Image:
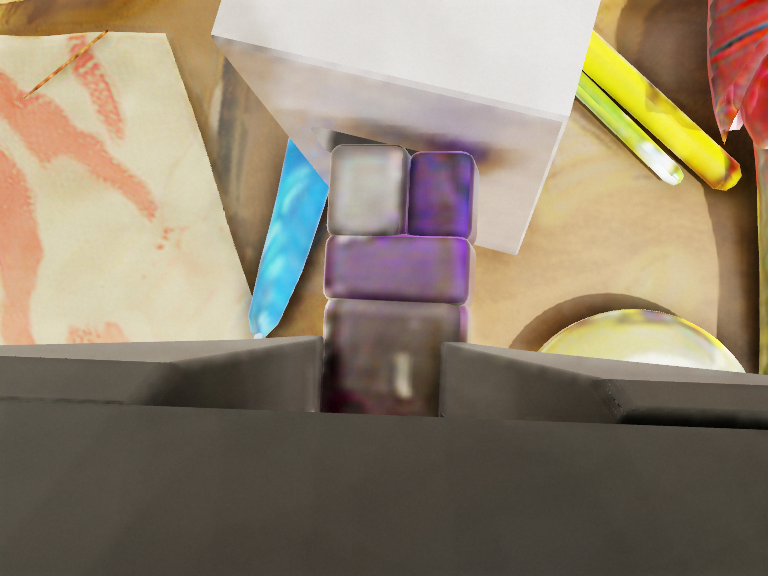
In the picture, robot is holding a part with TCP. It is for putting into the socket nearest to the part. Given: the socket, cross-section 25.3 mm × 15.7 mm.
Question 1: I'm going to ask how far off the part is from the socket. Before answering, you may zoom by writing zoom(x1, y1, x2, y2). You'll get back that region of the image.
zoom(140, 40, 580, 480)
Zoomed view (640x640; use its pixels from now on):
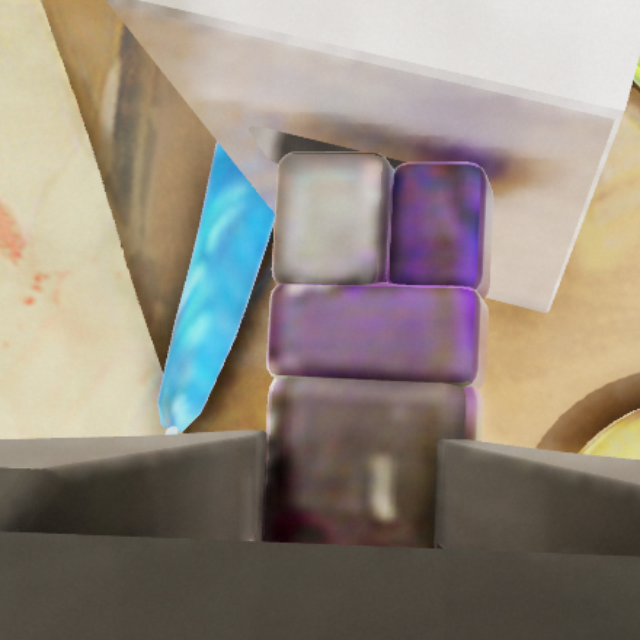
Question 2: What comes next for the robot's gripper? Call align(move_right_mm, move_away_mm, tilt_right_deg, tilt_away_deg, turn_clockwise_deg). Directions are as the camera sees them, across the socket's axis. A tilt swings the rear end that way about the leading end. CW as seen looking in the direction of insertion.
align(-2.6, 12.4, -13, 0, 5)
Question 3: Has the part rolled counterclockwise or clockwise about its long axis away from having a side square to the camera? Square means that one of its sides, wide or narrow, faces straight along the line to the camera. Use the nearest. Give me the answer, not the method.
Counterclockwise
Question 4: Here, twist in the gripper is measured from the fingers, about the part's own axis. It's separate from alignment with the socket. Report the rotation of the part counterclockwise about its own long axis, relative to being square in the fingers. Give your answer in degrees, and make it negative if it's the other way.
13
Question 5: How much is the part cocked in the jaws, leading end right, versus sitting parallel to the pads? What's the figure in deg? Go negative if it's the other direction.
1
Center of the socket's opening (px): (359, 169)
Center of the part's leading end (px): (386, 161)
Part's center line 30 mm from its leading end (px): (371, 445)
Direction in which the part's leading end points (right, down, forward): [0.05, -1.00, 0.06]
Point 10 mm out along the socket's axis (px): (336, 250)
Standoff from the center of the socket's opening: 1.5 mm
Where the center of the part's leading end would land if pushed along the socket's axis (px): (389, 148)
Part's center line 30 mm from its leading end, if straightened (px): (308, 434)
